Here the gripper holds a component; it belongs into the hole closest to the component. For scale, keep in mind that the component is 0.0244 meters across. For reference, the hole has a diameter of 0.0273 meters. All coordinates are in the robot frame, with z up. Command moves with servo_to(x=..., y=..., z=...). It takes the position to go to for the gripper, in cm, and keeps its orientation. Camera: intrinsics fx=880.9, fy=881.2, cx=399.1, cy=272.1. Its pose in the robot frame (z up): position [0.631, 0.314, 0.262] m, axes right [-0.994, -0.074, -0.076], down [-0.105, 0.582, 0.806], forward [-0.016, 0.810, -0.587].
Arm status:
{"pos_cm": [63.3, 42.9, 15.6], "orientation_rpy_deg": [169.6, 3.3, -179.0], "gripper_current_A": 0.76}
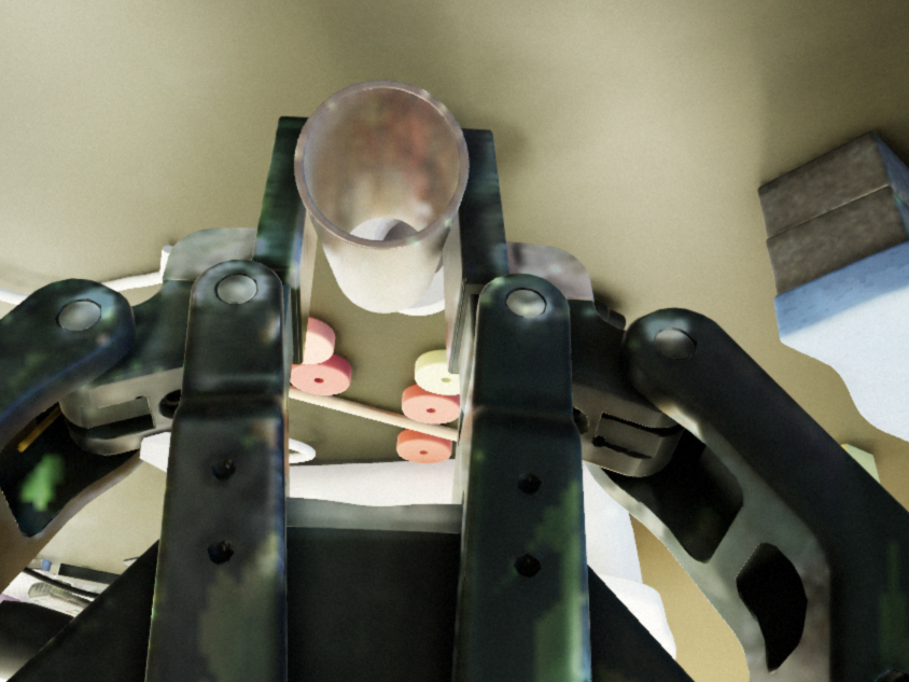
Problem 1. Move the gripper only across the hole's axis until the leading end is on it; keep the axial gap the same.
servo_to(x=63.5, y=42.0, z=14.1)

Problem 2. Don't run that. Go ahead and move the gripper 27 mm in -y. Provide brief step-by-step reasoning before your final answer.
Now at [63.3, 42.9, 15.6]
Move by [0.0, -2.7, 0.0]
x: 63.3 + 0.0 = 63.3
y: 42.9 - 2.7 = 40.2
z: 15.6 + 0.0 = 15.6
Answer: servo_to(x=63.3, y=40.2, z=15.6)

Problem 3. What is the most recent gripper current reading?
0.76 A
